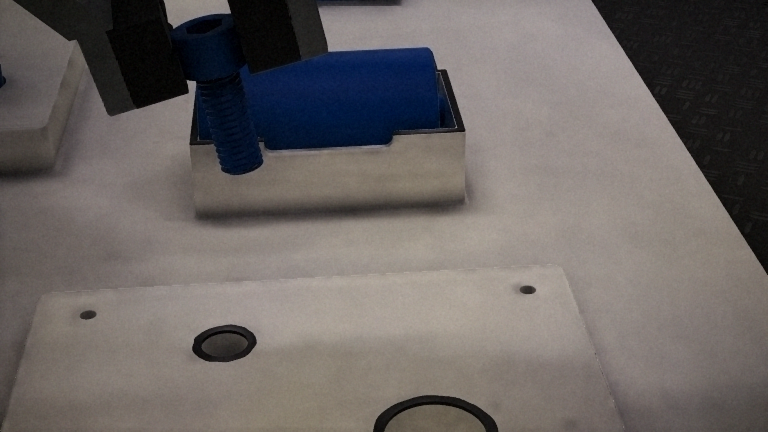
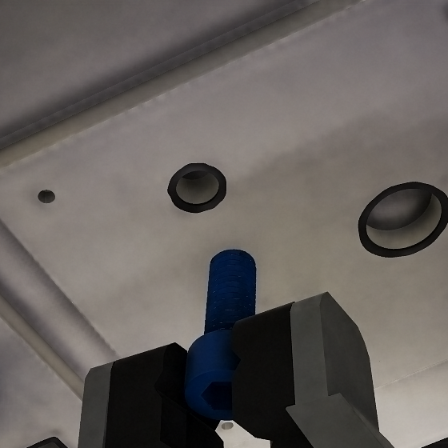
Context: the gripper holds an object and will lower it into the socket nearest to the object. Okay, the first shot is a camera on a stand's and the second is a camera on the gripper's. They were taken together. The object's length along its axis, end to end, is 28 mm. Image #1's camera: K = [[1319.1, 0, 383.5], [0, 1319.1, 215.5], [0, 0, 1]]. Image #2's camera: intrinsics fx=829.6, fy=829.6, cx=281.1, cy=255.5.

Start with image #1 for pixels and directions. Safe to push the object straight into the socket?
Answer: No. Tilt the object's back end 10.1° to the right and 2.3° nearer to the camera, pivoting on its leading end. Move the object 6 mm to the left and 6 mm nearer to the camera. Then slide it straight in.
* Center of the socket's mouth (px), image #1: [224, 343]
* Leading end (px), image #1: [242, 166]
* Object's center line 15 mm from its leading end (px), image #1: [222, 93]
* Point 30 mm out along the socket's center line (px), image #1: [212, 208]
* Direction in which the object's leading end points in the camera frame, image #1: [0.20, 0.87, 0.46]
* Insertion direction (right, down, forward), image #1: [0.02, 0.88, 0.48]
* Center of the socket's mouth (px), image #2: [197, 188]
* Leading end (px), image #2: [233, 266]
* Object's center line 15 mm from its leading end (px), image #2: [229, 331]
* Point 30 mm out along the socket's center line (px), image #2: [215, 283]
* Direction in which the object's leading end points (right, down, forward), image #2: [-0.01, -0.69, 0.73]
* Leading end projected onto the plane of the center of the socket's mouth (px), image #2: [209, 154]
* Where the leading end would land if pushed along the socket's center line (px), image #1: [254, 322]
